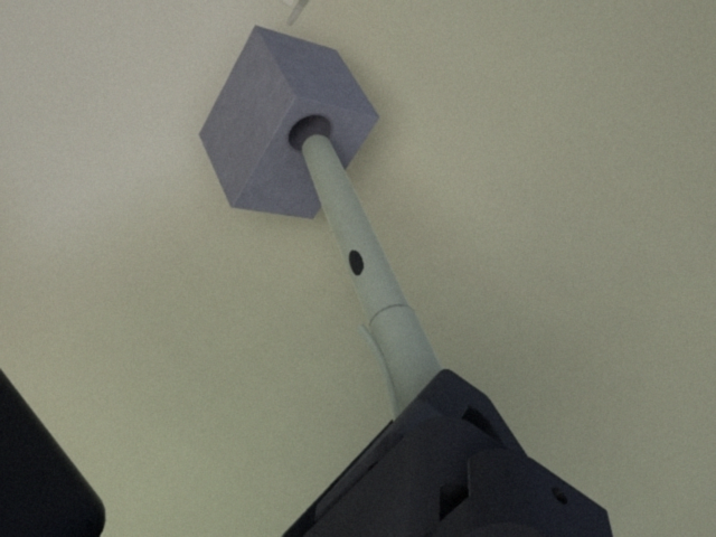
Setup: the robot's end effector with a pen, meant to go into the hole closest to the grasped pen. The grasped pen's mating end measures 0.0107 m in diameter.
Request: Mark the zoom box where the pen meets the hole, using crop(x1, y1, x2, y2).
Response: crop(260, 80, 410, 230)
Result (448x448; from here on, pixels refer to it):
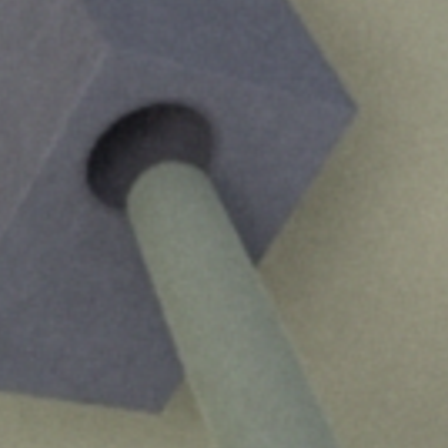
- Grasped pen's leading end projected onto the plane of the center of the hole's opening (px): (156, 173)
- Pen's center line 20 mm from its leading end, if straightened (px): (231, 307)
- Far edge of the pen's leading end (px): (181, 218)
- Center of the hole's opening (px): (150, 157)
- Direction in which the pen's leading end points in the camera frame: [-0.28, -0.67, 0.69]
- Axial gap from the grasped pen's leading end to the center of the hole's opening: 3 mm
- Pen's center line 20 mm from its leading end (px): (210, 294)

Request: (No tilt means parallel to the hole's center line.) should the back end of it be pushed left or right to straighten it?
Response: right

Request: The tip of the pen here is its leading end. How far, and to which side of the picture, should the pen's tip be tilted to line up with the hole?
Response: 4° to the left

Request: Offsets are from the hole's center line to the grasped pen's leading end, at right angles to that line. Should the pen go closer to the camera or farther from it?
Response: Closer

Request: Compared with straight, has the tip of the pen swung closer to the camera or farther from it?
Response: farther
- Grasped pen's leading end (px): (165, 189)
